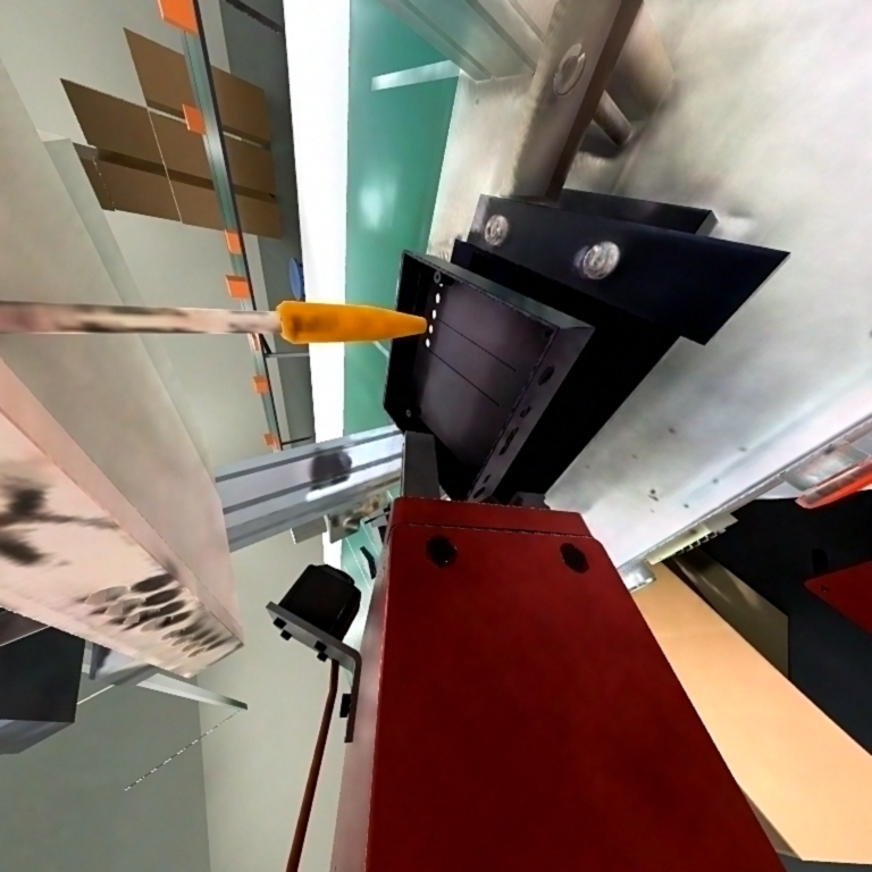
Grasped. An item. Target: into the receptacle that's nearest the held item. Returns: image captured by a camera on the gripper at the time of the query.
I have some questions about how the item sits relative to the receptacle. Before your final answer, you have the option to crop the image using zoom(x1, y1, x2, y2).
zoom(360, 170, 740, 550)
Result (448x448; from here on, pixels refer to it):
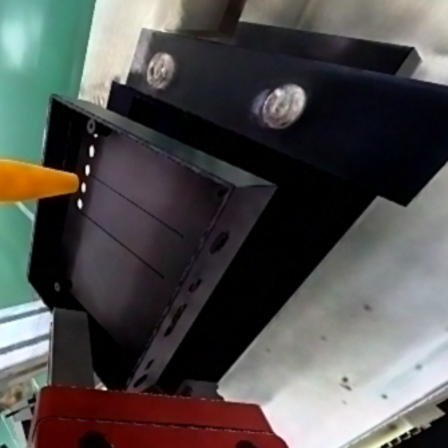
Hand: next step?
Move the item 1 mm toward the top of the picture and 7 mm nearer to the camera. Then push it straight in.
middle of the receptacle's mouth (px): (163, 238)
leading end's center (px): (122, 247)
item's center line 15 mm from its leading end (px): (101, 250)
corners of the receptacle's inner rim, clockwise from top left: (133, 95), (335, 175), (191, 371), (85, 267)
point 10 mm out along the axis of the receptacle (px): (151, 240)
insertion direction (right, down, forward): [0.78, -0.23, 0.57]
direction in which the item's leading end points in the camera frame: [0.78, -0.24, 0.58]
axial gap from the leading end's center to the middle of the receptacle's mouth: 26 mm
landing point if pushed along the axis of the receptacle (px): (154, 242)
